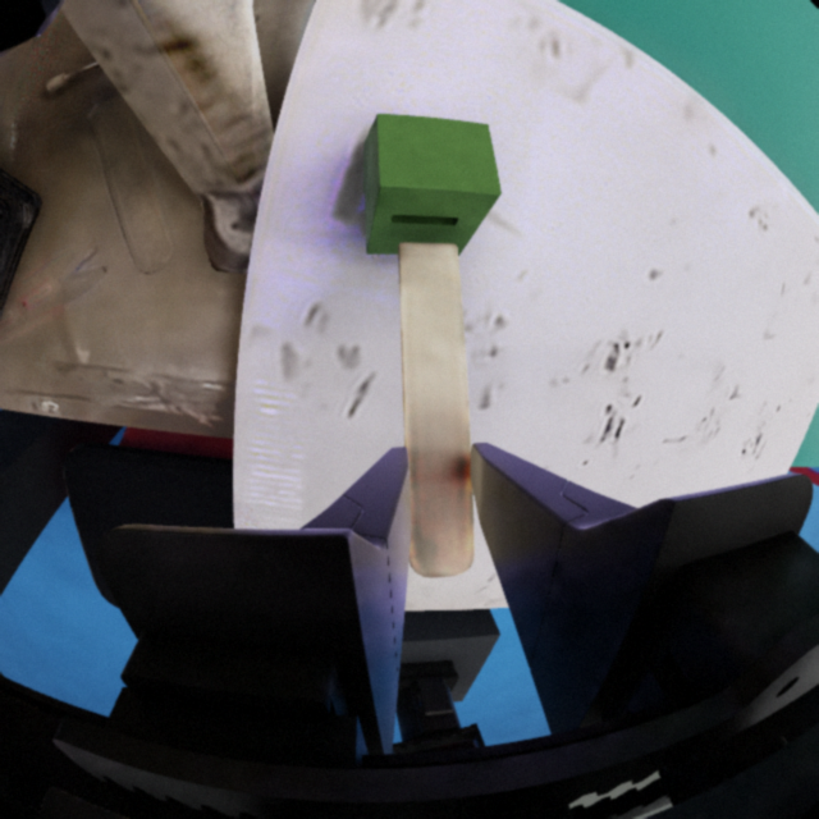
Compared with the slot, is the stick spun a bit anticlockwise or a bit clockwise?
anticlockwise
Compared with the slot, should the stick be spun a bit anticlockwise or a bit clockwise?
clockwise
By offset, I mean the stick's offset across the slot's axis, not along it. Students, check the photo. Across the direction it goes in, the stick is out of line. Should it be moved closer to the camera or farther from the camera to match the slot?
Closer
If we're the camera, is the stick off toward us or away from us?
away from us
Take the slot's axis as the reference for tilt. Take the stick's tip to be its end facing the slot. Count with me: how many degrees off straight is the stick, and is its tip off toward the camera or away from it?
3.1 degrees, away from the camera.
